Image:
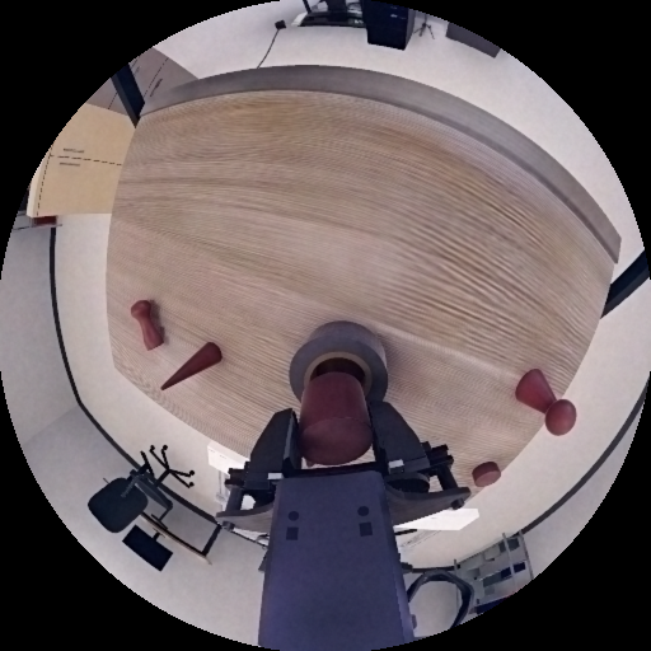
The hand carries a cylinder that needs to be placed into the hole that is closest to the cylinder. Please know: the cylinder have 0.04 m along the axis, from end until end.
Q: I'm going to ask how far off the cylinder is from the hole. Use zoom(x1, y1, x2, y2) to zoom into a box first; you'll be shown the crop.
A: zoom(310, 310, 440, 440)
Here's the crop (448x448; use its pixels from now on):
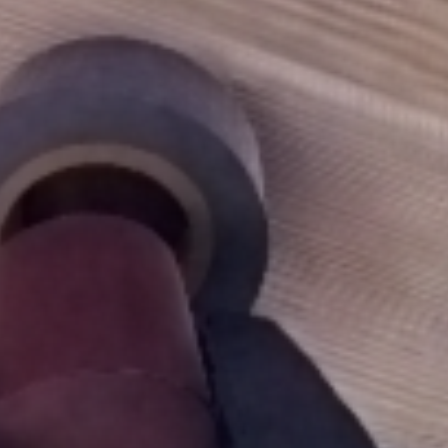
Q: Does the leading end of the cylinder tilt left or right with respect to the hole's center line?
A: left
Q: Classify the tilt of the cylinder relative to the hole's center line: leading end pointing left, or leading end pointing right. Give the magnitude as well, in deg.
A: left, 12 deg
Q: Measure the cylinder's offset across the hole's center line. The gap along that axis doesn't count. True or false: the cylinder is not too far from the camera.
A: False
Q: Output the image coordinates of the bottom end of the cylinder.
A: (74, 301)
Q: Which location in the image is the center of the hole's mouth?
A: (92, 251)
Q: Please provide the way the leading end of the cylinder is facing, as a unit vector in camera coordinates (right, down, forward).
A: [-0.01, -0.34, 0.94]
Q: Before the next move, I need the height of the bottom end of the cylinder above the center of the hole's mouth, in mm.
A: 15.0 mm
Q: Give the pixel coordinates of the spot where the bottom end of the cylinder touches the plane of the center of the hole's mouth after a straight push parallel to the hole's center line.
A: (86, 258)
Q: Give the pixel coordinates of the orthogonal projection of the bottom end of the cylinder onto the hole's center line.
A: (80, 293)
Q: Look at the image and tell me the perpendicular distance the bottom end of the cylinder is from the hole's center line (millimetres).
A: 2.1 mm
